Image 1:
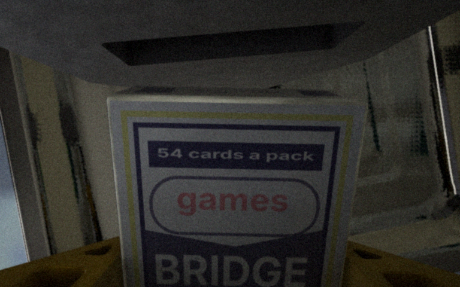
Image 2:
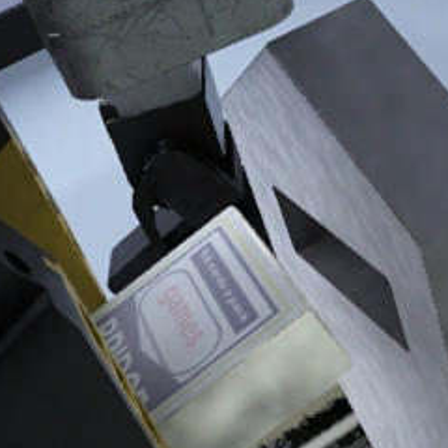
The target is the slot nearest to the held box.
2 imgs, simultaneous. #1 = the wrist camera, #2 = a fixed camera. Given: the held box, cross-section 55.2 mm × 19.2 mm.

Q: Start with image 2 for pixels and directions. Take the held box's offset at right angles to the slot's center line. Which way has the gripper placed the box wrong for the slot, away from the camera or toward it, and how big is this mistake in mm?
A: Toward the camera, 1.2 mm.

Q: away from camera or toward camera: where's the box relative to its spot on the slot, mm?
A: toward camera, 1.2 mm

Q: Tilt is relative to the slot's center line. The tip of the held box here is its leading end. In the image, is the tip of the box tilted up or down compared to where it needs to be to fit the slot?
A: up

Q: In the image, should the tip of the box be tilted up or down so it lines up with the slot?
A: down

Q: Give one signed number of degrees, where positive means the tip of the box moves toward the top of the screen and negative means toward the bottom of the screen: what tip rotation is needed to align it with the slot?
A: -9

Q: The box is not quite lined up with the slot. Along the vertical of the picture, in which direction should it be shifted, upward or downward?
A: Downward

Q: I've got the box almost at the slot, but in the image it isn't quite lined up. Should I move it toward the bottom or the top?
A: bottom

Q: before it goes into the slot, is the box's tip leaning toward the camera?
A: yes
